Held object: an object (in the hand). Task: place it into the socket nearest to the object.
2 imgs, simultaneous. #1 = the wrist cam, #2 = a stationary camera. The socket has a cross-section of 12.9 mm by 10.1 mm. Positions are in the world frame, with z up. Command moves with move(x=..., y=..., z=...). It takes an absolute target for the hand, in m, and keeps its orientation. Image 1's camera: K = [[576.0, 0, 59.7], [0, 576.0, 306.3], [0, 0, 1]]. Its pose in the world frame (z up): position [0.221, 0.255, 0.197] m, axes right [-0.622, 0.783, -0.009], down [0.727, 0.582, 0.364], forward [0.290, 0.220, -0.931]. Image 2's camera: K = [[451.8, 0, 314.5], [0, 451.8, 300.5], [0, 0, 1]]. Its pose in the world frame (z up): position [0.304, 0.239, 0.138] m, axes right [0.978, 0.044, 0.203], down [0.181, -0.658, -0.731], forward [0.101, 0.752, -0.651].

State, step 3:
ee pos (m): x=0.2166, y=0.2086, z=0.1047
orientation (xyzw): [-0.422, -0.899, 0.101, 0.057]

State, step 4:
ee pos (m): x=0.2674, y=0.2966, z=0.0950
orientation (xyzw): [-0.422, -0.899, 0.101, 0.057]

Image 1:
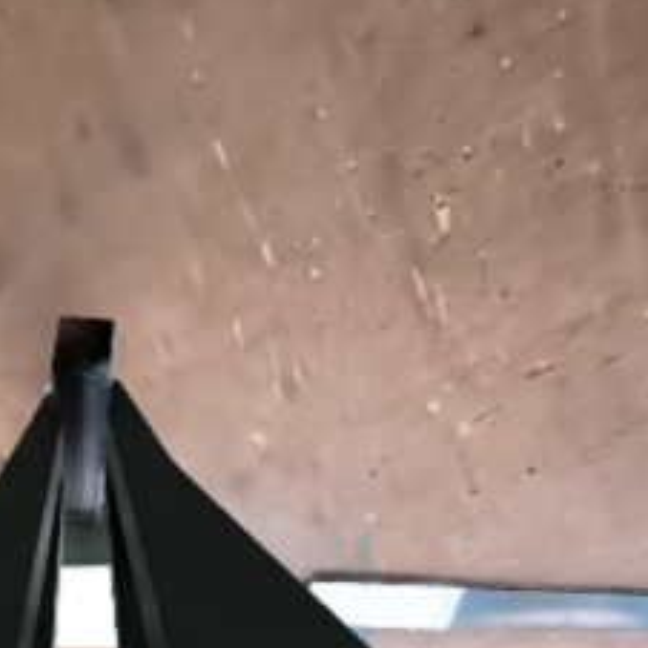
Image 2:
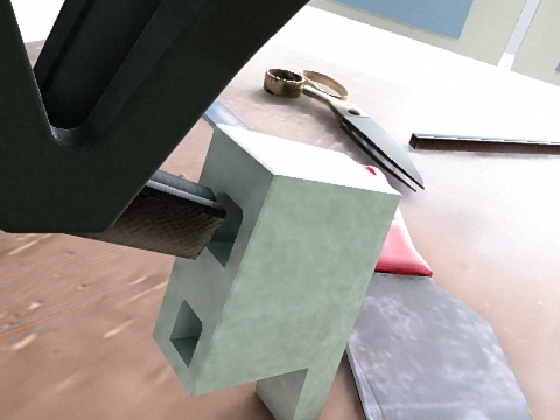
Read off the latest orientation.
[-0.422, -0.899, 0.101, 0.057]
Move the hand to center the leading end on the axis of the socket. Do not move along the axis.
move(x=0.2683, y=0.2954, z=0.0950)
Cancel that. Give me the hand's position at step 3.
x=0.2166, y=0.2086, z=0.1047
